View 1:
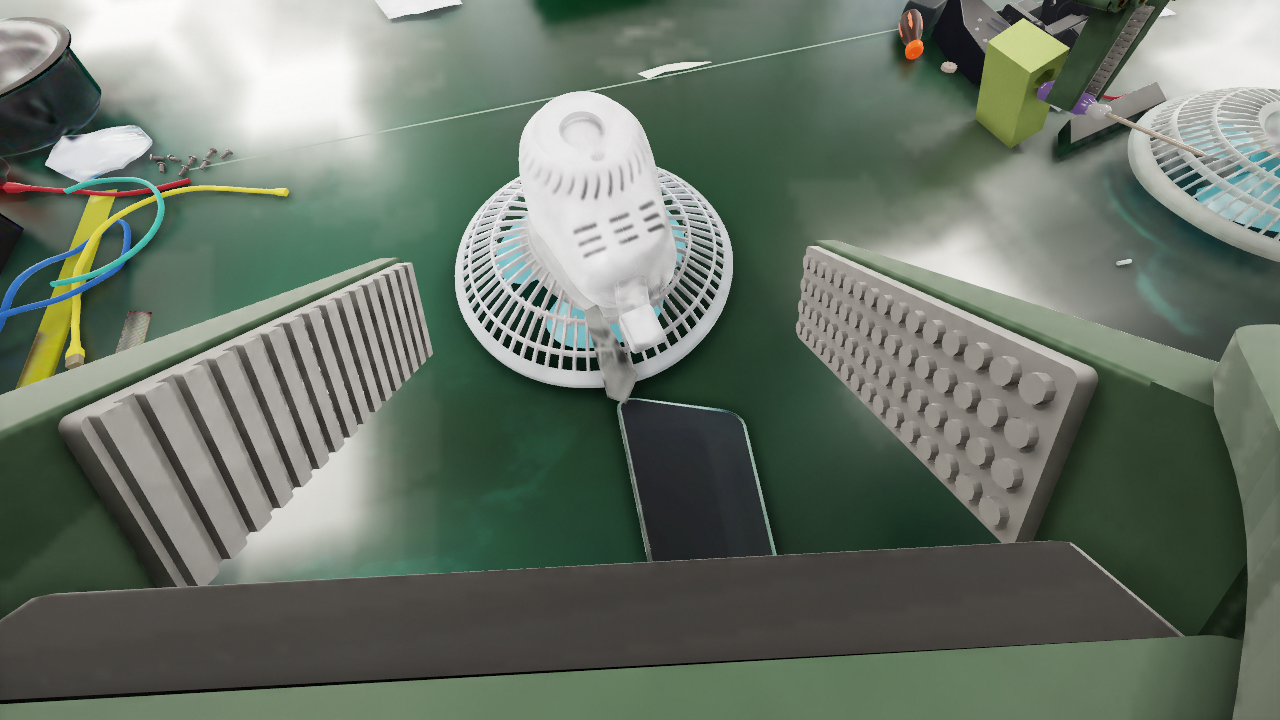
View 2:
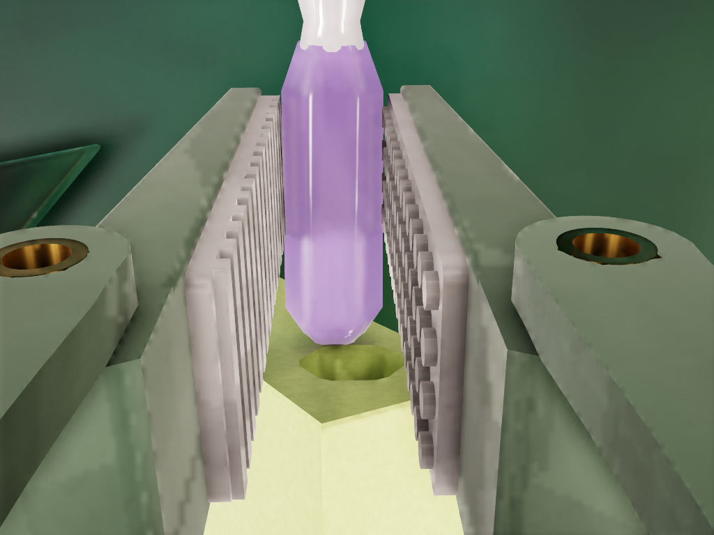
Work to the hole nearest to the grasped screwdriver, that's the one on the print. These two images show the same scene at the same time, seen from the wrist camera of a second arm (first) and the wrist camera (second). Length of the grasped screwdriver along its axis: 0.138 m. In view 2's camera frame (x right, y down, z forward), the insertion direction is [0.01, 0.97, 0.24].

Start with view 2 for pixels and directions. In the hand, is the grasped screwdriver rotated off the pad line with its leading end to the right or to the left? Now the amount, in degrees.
left, 1°
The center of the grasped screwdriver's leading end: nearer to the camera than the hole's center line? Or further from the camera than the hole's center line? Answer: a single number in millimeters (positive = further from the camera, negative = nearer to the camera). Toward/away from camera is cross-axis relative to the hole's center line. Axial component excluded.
7
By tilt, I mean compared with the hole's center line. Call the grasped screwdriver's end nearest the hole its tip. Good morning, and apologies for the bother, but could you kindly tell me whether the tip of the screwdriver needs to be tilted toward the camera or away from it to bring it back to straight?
Toward
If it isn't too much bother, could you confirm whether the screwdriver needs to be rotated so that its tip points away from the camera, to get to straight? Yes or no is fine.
No
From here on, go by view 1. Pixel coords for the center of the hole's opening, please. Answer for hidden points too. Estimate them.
(1044, 78)
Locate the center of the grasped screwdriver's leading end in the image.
(1042, 88)
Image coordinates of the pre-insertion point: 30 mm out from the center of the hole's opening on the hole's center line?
(1069, 96)
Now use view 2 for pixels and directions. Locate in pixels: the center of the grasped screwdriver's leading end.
(334, 330)
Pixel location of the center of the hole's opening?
(352, 361)
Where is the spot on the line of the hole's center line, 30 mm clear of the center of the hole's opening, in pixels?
(351, 177)
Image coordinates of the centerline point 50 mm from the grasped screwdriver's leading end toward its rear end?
(331, 27)
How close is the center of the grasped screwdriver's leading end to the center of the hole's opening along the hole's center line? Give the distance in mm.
3 mm
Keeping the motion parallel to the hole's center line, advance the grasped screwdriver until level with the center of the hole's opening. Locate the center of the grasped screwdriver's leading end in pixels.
(334, 346)
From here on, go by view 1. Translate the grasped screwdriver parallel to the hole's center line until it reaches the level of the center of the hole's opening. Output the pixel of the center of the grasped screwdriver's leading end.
(1040, 86)
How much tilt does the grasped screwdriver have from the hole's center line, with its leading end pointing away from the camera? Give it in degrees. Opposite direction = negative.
5
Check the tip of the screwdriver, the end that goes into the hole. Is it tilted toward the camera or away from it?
Away from it
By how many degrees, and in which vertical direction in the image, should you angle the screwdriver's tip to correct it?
9° up
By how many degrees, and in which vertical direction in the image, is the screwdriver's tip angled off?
9° down
